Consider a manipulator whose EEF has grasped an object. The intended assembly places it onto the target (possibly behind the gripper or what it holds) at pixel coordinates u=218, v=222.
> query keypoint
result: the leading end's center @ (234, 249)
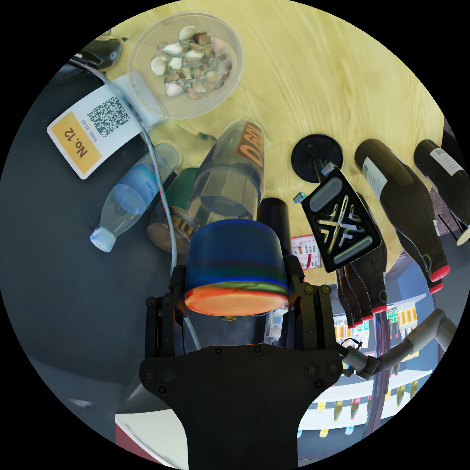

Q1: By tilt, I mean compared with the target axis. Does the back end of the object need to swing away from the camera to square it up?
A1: Yes

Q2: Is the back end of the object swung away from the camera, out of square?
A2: No

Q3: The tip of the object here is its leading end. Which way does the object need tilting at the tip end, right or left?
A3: Right

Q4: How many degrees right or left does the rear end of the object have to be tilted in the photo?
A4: 10° left.
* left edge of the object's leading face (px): (188, 246)
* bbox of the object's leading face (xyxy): [188, 218, 279, 269]
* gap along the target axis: 20.6 mm
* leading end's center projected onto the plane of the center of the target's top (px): (238, 226)
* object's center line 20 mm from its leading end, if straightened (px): (229, 276)
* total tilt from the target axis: 11 degrees
